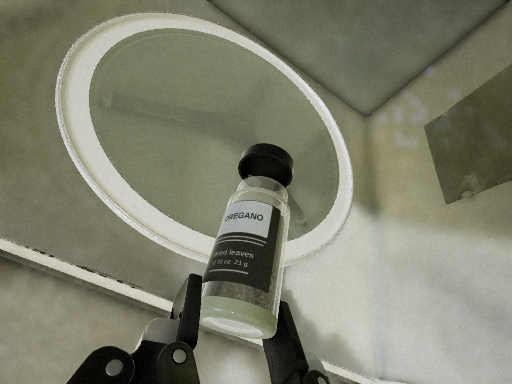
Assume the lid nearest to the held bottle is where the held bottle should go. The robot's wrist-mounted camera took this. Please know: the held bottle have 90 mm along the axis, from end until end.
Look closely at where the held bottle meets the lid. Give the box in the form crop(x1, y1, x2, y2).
crop(110, 60, 420, 370)
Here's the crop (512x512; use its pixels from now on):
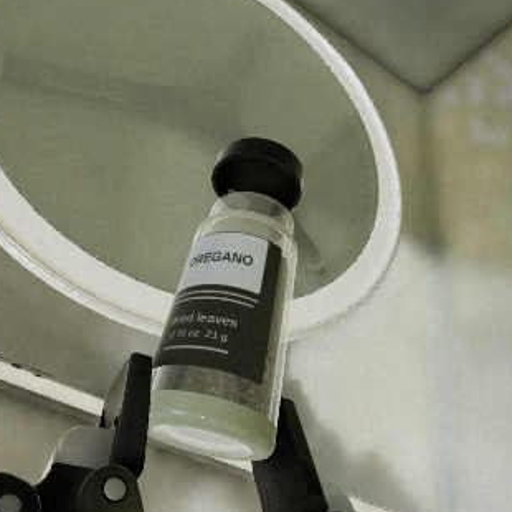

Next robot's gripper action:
Swing the held bottle's back end 2.2° away from the camera, pivoting on its leading end. Move the held bottle 2.2 mm left and 2.2 mm away from the camera. Then slide it straight in.
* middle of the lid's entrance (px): (255, 188)
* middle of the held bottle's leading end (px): (251, 221)
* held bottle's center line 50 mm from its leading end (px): (228, 323)
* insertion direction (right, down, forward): [0.21, -0.76, 0.61]
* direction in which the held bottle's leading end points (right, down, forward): [0.19, -0.74, 0.64]
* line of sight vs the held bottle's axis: 50.0°
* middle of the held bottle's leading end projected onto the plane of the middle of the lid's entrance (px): (260, 186)
